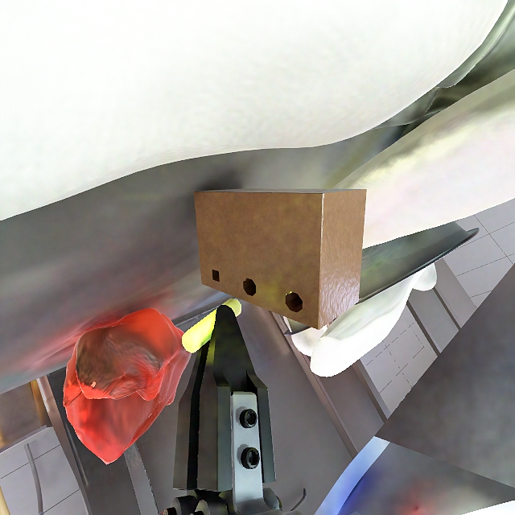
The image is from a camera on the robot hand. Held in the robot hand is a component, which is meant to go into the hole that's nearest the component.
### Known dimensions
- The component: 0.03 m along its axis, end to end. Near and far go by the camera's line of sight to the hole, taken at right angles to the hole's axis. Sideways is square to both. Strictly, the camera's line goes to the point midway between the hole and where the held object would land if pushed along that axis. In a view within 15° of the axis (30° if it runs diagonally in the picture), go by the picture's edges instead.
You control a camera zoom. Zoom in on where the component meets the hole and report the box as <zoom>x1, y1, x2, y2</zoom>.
<zoom>160, 230, 290, 360</zoom>
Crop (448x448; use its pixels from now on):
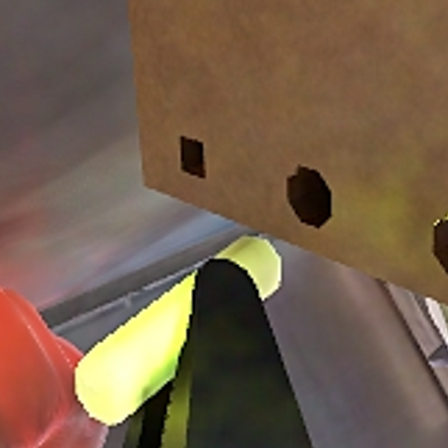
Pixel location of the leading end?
(261, 258)
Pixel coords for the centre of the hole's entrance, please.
(309, 196)
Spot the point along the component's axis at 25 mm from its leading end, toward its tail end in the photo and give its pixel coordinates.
(126, 366)
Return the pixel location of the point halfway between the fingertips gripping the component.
(210, 260)
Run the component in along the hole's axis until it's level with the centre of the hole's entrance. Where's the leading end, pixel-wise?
(322, 232)
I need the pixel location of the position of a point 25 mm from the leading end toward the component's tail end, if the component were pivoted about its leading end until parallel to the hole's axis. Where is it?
(98, 330)
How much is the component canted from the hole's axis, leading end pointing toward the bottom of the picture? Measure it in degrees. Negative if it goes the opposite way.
-11
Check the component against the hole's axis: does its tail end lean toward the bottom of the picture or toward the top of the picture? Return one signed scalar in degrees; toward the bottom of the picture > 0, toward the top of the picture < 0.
11
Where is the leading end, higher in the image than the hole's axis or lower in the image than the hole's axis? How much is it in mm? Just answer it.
lower, 5.3 mm
